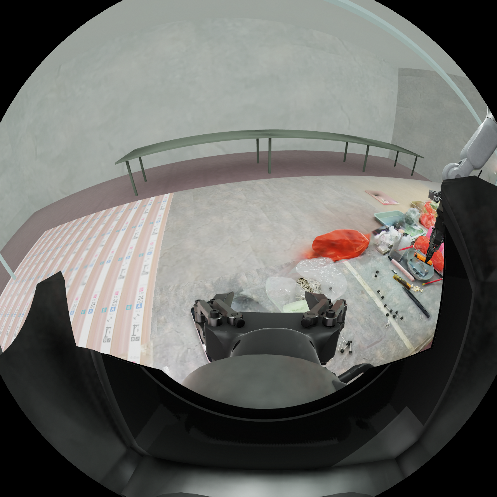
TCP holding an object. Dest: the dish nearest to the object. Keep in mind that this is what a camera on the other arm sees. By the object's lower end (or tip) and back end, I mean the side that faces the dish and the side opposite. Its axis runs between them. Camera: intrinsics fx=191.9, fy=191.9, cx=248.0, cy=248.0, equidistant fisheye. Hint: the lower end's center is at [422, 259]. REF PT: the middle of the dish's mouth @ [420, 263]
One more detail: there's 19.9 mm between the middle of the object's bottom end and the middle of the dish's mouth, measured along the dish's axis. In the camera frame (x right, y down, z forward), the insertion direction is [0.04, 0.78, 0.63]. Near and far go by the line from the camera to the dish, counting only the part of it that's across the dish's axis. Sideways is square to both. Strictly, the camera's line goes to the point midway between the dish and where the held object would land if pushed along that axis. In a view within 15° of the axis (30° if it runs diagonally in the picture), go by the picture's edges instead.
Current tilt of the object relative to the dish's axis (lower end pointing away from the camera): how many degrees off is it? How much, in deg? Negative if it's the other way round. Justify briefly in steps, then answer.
If it were straight, the object would be seen about 63° from end-on
It's seen about 63° from end-on
Its back end leans 63 - 63 = 0°
=> 0
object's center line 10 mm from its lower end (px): [423, 257]
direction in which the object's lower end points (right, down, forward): [0.04, 0.77, 0.64]
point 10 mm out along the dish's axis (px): [421, 261]
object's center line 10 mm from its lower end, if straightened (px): [423, 257]
